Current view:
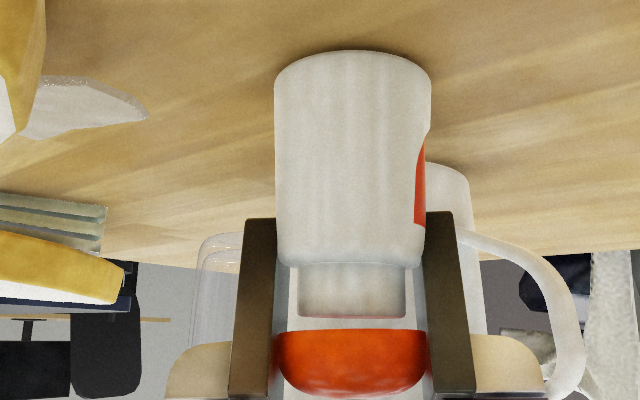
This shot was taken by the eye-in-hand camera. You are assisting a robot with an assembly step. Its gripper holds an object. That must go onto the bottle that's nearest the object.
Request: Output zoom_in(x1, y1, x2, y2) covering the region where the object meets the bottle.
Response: zoom_in(230, 160, 470, 400)
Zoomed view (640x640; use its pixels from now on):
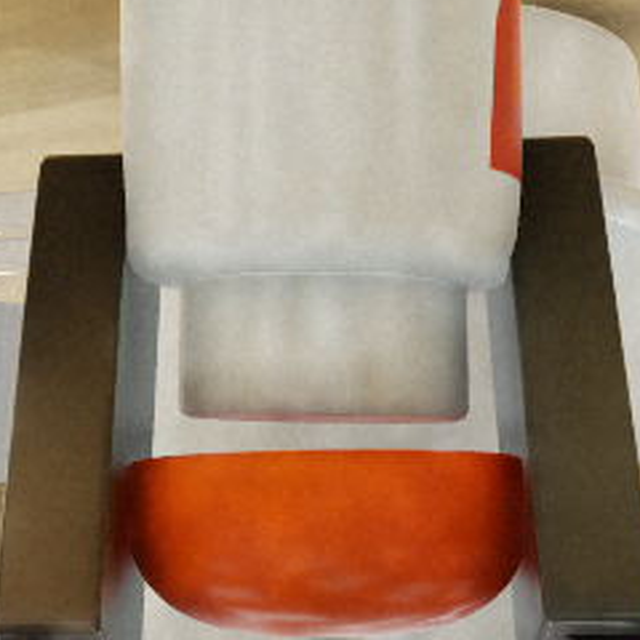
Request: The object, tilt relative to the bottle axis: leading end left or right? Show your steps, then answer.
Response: Leading end at (325, 461)
10 mm back along its center line: (328, 604)
If it were straight, that would be at (324, 603)
The difference has a component of 4.2 px right
At about 13.86 px/mm, that's 4.2 / 13.86 = 0.3 mm
Its rear end leans asin(0.3 / 10) = 2° that way, so its leading end points left
Final answer: Left
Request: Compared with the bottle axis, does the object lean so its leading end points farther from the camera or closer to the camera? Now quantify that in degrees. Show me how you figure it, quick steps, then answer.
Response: Leading end at (325, 461)
10 mm back along its center line: (328, 604)
If it were straight, that would be at (324, 603)
The difference has a component of 0.6 px closer to the camera
At about 1.21 px/mm, that's 0.6 / 1.21 = 0.5 mm
Its rear end leans asin(0.5 / 10) = 3° that way, so its leading end points farther from the camera
Final answer: 3° farther
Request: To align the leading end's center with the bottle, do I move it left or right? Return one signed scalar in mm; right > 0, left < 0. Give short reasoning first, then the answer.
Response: Leading end at (325, 461), bottle at (322, 419)
Gap along the axis ≈ 3.1 mm
Pushed straight on, it lands at (325, 418)
Its miss has a component of 2.9 px right
Scale that way ≈ 13.34 px/mm
Offset = 2.9 / 13.34 = 0.2 mm
Final answer: -0.2
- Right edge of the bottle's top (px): (470, 421)
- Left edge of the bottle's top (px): (175, 417)
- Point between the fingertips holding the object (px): (318, 220)
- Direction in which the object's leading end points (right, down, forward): [-0.01, -0.96, 0.29]
